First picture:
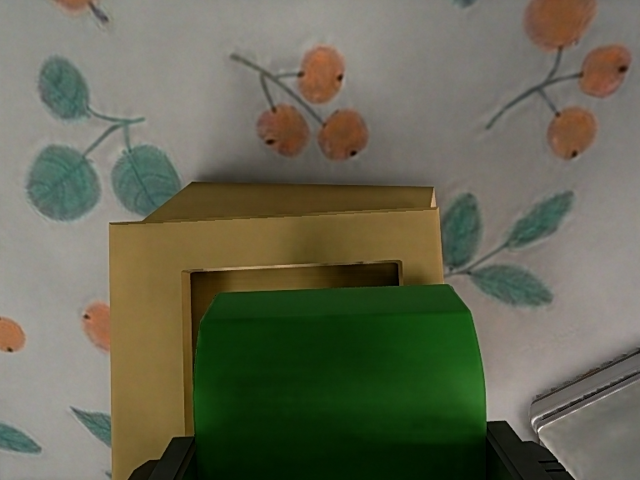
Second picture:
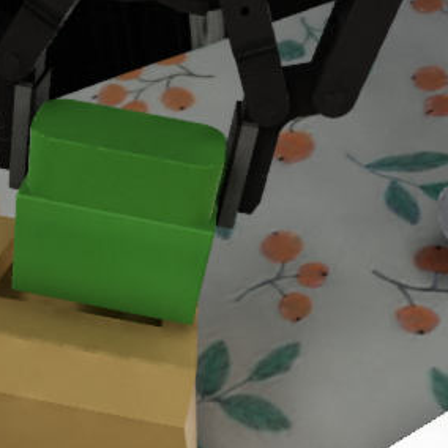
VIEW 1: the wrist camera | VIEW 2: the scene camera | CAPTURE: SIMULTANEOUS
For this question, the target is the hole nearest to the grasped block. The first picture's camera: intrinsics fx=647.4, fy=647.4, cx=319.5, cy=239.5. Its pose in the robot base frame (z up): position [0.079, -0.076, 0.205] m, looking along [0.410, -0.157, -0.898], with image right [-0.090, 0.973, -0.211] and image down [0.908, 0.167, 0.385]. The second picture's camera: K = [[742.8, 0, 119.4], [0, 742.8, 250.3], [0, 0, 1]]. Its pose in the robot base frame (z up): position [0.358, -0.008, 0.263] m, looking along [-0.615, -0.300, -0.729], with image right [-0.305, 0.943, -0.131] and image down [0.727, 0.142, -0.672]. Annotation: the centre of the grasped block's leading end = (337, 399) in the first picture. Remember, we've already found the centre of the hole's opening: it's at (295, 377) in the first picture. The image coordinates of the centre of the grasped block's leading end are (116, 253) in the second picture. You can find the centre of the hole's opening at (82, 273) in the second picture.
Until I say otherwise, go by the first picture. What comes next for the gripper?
Swing the grasped block's rear end 16 deg up in the image, pivoting on its leading end. Move the grasped block 12.0 mm left and 4.3 mm up in the image. Then guide it straight in.
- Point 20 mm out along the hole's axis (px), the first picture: (291, 386)
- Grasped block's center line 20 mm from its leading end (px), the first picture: (339, 434)
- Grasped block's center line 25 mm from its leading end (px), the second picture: (124, 196)
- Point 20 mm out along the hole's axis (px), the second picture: (89, 224)
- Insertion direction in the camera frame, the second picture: [-0.15, 0.92, 0.35]
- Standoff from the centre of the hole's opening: 12.6 mm
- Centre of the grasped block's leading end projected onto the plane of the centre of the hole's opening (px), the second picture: (111, 283)
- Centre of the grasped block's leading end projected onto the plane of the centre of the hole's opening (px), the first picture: (337, 393)
